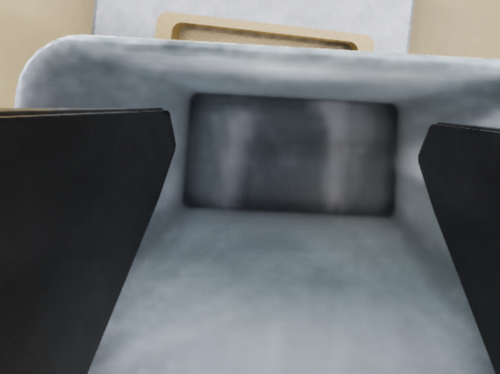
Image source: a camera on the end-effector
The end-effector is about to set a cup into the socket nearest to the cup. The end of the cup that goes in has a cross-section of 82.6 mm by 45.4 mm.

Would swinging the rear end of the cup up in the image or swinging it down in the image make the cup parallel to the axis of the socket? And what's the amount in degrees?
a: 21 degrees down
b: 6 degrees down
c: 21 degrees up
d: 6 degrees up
b
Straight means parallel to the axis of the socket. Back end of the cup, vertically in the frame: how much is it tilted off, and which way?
6°, up
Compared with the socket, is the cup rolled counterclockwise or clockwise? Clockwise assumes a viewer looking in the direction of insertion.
counterclockwise
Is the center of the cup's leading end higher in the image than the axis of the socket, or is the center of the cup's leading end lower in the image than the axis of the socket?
lower
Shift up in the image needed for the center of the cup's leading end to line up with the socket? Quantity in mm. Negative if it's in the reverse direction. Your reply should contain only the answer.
25.9
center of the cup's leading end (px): (291, 154)
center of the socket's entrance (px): (261, 84)
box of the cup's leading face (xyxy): [182, 92, 396, 216]
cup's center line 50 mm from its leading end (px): (296, 178)
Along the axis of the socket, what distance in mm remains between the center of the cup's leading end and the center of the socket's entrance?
Can't tell exactly from nearly end-on: about 14 to 32 mm. A side view would help.
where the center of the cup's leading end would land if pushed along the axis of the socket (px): (290, 140)
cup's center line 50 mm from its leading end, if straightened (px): (296, 199)
